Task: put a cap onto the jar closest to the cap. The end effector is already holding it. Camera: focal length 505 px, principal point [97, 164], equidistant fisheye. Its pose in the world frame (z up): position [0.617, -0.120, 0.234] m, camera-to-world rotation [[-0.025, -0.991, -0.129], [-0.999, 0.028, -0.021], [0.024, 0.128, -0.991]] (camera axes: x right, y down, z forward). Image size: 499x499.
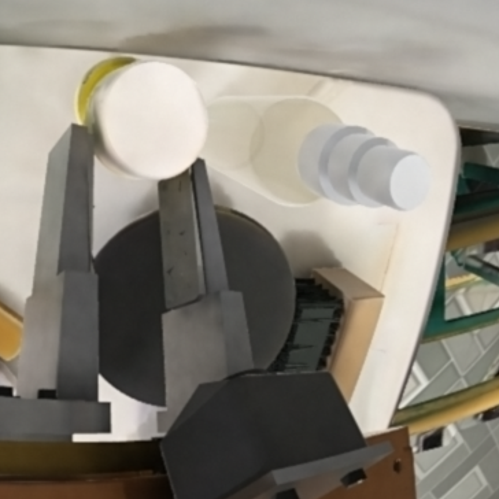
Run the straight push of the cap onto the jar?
No. Tilt the cap's back end 18 degrees to the left and 7 degrees toward the bottom of the picture, pivoting on its leading end. Move the cap 5 mm toward the top of the picture. Then guide it straight on.
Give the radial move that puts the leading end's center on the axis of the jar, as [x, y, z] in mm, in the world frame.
[4.9, 0.5, 0.0]
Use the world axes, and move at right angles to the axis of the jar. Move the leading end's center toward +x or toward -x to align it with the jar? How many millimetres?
5 mm +x
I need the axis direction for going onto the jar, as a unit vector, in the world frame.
[0.00, 0.00, -1.00]
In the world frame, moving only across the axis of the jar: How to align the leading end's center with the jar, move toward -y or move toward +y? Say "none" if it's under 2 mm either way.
none
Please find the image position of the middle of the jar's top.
[127, 104]
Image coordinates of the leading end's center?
[136, 122]
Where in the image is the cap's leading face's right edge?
[186, 124]
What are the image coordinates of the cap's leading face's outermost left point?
[82, 121]
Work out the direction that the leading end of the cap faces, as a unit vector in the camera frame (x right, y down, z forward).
[-0.33, 0.00, 0.94]
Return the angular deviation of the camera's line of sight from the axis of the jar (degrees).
5
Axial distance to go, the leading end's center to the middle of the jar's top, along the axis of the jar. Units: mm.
Unclear when looking along the axis: probably 8 to 26 mm. A side view would settle it.
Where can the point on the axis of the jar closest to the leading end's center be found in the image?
[134, 105]
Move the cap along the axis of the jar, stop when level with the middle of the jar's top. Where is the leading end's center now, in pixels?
[129, 119]
